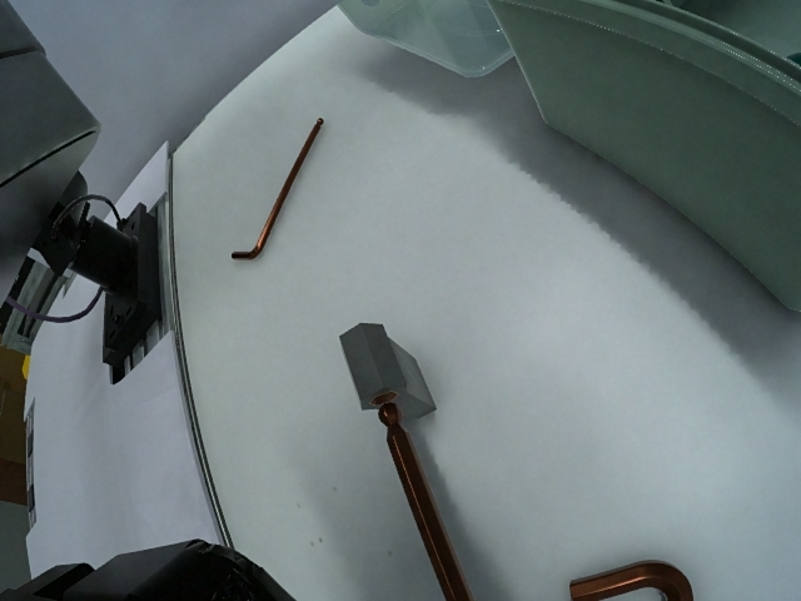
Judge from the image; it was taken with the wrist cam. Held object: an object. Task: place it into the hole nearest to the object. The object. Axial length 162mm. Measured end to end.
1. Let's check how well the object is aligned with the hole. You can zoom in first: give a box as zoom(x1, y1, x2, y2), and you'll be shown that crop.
zoom(320, 370, 450, 500)
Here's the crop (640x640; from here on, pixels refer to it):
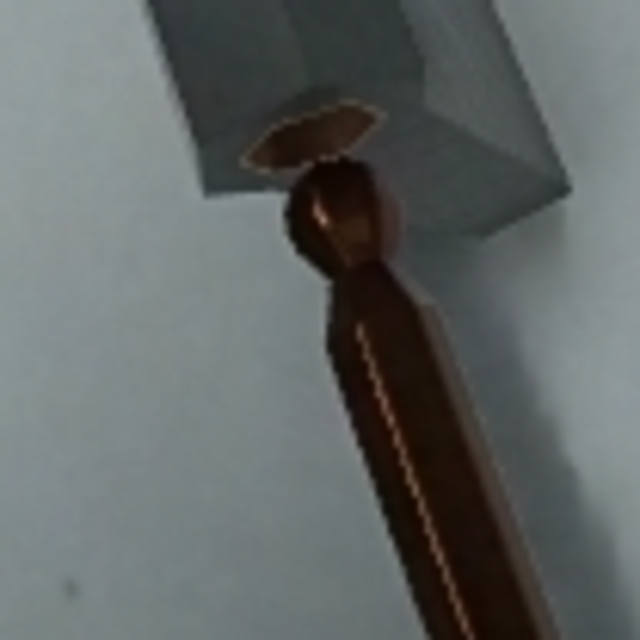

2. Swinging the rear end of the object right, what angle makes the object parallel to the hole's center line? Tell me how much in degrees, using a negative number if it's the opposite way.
1

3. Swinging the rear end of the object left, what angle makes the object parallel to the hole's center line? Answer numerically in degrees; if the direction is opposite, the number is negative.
-1

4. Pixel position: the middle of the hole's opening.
(313, 139)

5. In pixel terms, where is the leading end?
(327, 168)

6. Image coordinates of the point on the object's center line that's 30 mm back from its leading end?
(460, 552)

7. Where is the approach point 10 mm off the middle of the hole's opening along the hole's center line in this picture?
(357, 260)

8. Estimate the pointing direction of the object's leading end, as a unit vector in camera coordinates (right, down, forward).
[-0.32, -0.78, 0.53]

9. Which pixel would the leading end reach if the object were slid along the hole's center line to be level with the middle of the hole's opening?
(315, 137)
